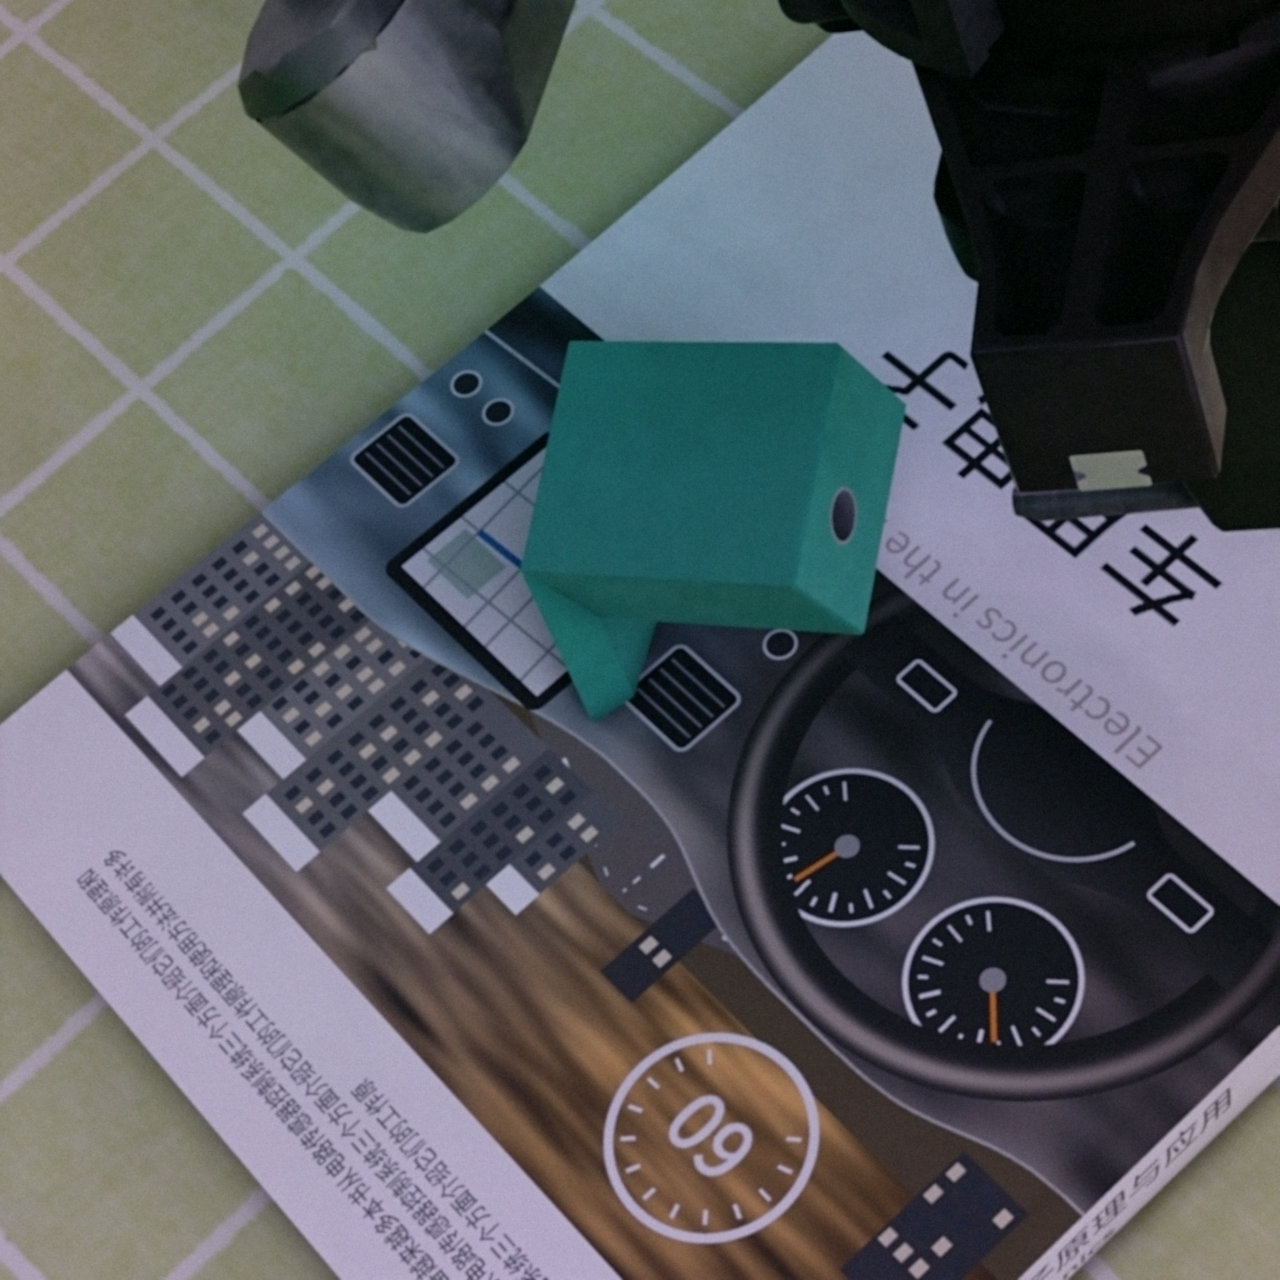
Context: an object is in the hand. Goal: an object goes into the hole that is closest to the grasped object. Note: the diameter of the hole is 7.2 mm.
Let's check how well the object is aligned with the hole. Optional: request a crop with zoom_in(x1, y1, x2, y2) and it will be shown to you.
zoom_in(700, 160, 1280, 740)
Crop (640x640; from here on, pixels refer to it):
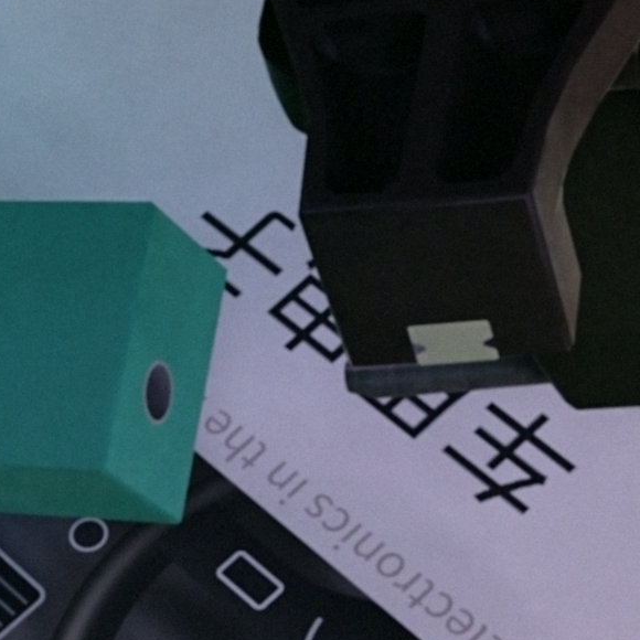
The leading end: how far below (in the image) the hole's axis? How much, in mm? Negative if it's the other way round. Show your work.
Leading end at x=348, y=376, hole at x=158, y=392
Gap along the axis ≈ 25.9 mm
Pushed straight in, it lands at x=160, y=369
Its miss has a component of 22.8 px toward the top of the picture
Scale that way ≈ 7.84 px/mm
Offset = 22.8 / 7.84 = 2.9 mm
Final answer: -2.9
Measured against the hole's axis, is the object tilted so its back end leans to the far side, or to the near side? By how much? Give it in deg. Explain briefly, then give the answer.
Leading end at x=348, y=376
10 mm back along its center line: x=428, y=369
If it were straight, that would be at x=424, y=379
The difference has a component of 4.0 px to the far side
At about 3.07 px/mm, that's 4.0 / 3.07 = 1.3 mm
Its back end leans asin(1.3 / 10) = 7° that way, so its leading end points to the near side
Final answer: far side, 7°
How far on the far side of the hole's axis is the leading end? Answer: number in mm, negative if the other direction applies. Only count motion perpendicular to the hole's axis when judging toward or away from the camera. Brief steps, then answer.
Leading end at x=348, y=376, hole at x=158, y=392
Gap along the axis ≈ 25.9 mm
Pushed straight in, it lands at x=160, y=369
Its miss has a component of 1.4 px to the far side
Scale that way ≈ 3.52 px/mm
Offset = 1.4 / 3.52 = 0.4 mm
Final answer: 0.4
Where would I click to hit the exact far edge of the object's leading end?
x=353, y=377
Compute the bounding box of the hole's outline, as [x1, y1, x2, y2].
[145, 364, 170, 420]
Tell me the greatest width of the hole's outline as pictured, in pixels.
56 px
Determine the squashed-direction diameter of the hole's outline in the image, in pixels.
25 px
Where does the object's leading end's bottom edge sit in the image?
x=350, y=396
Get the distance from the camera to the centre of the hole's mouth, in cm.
38.7 cm
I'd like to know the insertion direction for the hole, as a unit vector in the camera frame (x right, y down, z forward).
[-0.86, -0.06, 0.51]
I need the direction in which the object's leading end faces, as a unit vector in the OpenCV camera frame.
[-0.92, 0.07, 0.40]
